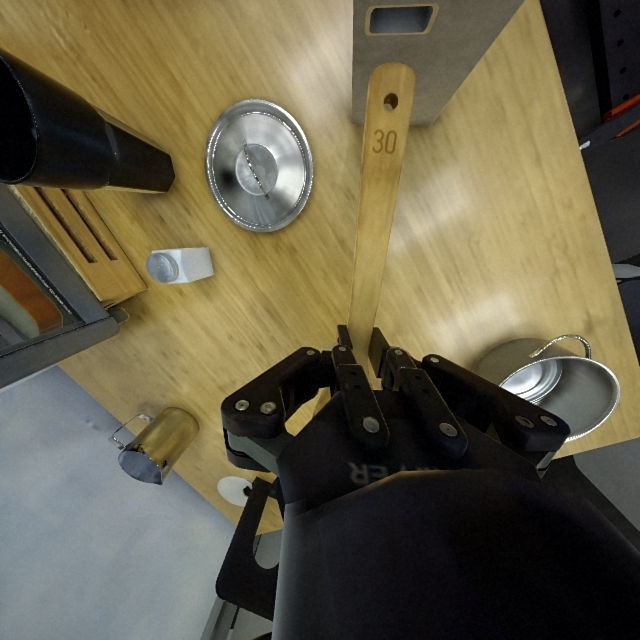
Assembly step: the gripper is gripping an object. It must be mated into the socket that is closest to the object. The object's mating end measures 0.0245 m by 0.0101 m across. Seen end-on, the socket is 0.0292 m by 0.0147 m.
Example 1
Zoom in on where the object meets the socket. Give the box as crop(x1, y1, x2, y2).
crop(220, 0, 500, 280)
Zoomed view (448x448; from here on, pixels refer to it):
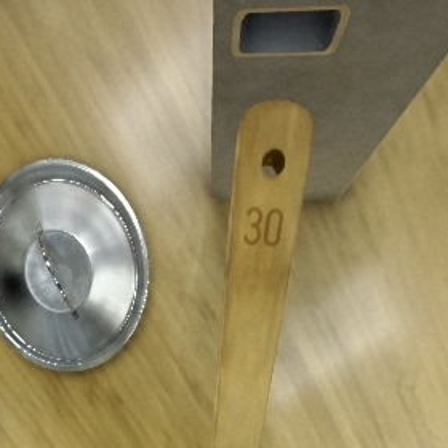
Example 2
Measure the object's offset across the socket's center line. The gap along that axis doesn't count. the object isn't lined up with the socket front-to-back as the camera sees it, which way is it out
back, away from the camera
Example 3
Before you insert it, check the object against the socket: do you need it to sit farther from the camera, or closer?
Closer
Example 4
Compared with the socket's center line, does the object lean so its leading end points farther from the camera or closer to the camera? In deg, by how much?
2 degrees farther
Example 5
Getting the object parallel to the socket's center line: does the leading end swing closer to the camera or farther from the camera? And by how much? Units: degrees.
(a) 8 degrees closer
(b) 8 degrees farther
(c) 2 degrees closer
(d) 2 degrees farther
c
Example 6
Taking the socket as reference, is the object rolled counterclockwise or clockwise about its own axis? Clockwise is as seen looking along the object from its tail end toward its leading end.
clockwise
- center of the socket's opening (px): [287, 33]
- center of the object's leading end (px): [277, 107]
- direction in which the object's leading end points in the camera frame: [0.07, -0.94, -0.33]
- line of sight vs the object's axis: 61 degrees
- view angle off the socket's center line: 58 degrees
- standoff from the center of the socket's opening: 16.2 mm
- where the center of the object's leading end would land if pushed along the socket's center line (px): [286, 37]
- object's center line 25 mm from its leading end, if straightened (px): [265, 200]
